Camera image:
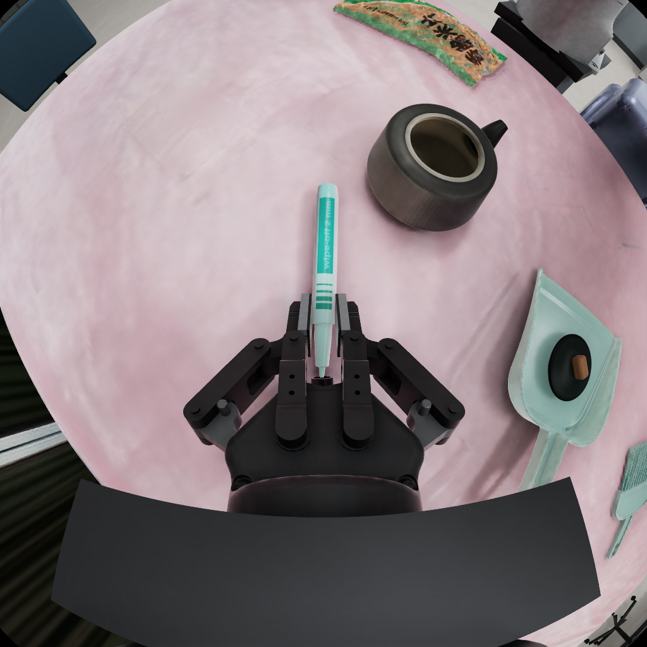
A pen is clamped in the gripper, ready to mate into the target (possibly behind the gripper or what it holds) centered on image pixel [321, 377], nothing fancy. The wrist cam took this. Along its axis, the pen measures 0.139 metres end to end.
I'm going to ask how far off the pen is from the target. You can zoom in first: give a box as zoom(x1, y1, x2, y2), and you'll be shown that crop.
zoom(270, 330, 370, 430)
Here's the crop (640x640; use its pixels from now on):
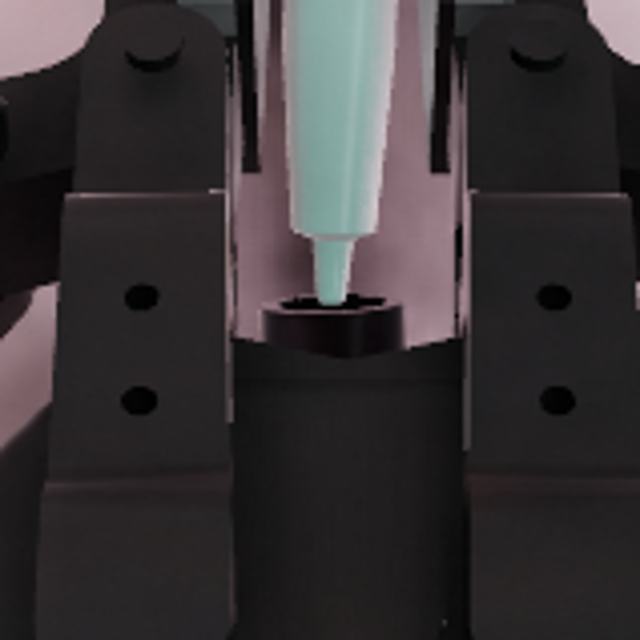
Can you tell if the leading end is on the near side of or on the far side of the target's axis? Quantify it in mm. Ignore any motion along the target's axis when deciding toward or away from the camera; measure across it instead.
Can't tell exactly from this view: somewhere between 14 mm to the near side and 0 mm. A closer look or another angle would help.
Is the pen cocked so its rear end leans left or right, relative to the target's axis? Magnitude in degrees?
Right, 4°
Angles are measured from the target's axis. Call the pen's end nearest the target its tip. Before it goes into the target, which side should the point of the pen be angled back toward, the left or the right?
It should be angled back toward the right.
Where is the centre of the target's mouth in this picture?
[332, 303]
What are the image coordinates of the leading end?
[330, 304]
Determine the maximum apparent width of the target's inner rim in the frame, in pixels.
110 px
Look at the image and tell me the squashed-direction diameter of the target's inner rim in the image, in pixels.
15 px
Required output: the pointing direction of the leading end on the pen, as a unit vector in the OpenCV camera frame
[-0.03, 1.00, -0.05]
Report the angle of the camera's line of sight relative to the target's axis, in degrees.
82°
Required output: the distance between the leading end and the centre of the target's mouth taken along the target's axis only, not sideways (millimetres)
1 mm
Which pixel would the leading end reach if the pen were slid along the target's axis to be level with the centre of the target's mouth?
[331, 312]
